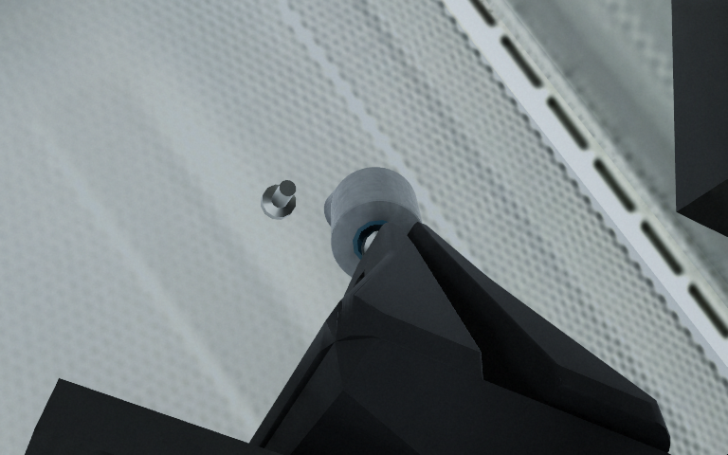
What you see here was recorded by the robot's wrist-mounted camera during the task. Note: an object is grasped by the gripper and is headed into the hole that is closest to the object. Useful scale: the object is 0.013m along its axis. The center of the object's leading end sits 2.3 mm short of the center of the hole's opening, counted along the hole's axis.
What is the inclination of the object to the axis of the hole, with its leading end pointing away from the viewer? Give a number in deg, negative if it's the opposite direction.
23
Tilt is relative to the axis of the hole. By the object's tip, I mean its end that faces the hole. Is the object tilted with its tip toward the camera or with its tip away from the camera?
It's tilted 23° with its tip away from the camera.
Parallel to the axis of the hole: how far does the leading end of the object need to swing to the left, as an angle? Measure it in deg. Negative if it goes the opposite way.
-15
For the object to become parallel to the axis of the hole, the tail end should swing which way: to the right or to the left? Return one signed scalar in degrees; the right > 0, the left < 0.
-15
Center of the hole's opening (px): (378, 243)
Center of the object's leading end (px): (379, 248)
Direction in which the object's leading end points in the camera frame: [-0.24, -0.02, 0.97]
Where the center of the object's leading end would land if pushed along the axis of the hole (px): (379, 244)
